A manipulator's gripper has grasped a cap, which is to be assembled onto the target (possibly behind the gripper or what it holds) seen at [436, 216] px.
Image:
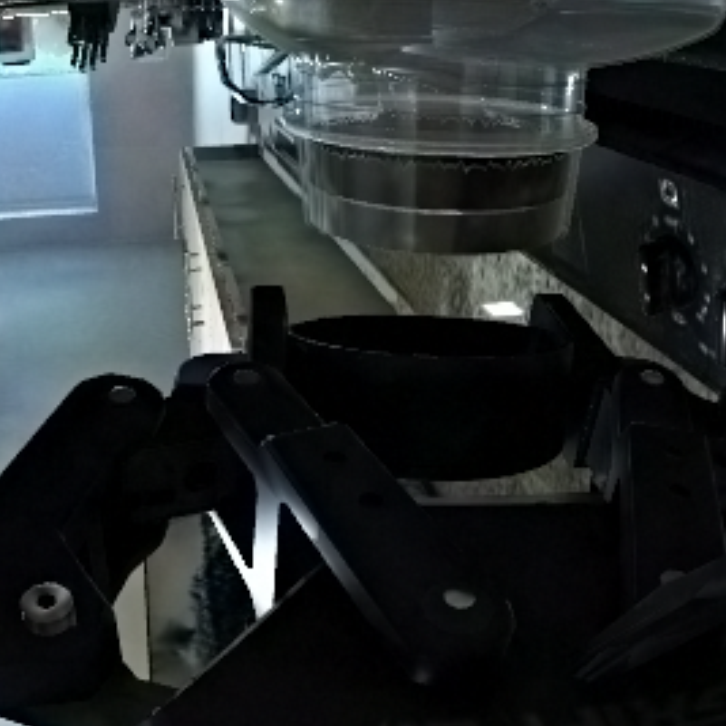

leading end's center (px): (428, 332)
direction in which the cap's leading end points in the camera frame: [0.03, -1.00, -0.06]
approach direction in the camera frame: [-0.01, -0.95, -0.32]
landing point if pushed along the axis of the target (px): (434, 219)
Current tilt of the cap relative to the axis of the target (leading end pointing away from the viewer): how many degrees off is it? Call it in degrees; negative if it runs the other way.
15
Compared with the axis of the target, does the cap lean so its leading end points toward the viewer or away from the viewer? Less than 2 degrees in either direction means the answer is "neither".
away
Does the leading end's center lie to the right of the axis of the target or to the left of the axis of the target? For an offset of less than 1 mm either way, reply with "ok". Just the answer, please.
ok
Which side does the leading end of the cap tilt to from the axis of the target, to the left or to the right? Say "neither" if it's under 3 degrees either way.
neither
